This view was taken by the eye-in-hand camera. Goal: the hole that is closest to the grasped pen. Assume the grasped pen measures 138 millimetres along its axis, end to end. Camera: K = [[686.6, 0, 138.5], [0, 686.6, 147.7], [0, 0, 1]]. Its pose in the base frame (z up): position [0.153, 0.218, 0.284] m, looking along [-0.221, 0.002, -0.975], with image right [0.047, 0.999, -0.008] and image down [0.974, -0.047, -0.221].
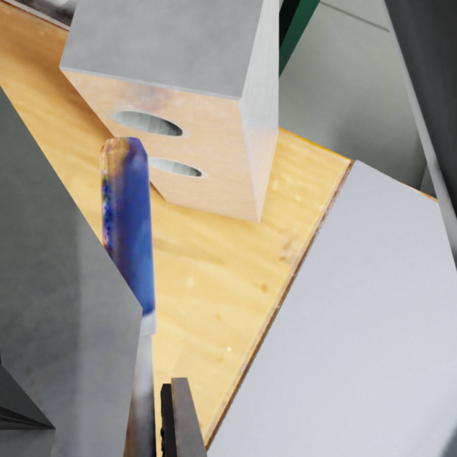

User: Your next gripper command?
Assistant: Swing the grasped pen's back end 16.5 deg left and 4.8 deg to the near side, pivoting on its leading end. Move the grasped pen 5 mm right. Then guide it straight in.

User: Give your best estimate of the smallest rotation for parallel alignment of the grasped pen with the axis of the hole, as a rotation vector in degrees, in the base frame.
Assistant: [-2, -6, -16]

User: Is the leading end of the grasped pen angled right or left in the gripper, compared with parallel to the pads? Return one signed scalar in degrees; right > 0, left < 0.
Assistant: -0.1

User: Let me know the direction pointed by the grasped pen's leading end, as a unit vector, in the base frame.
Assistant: [-0.99, 0.01, 0.10]

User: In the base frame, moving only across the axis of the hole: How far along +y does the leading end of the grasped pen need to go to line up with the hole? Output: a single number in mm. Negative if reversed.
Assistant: 5

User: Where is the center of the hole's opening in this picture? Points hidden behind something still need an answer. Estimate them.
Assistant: (148, 124)

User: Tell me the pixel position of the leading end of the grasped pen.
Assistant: (123, 139)

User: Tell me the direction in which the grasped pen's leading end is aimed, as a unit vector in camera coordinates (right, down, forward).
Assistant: [-0.04, -0.99, 0.12]

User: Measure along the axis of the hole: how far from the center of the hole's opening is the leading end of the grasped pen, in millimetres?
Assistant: 5 mm

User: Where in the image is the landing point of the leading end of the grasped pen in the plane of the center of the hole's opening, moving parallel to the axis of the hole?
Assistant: (128, 119)

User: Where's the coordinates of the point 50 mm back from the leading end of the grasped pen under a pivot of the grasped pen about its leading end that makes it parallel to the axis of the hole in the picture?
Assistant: (69, 344)

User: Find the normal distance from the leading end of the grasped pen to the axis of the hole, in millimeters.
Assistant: 5 mm
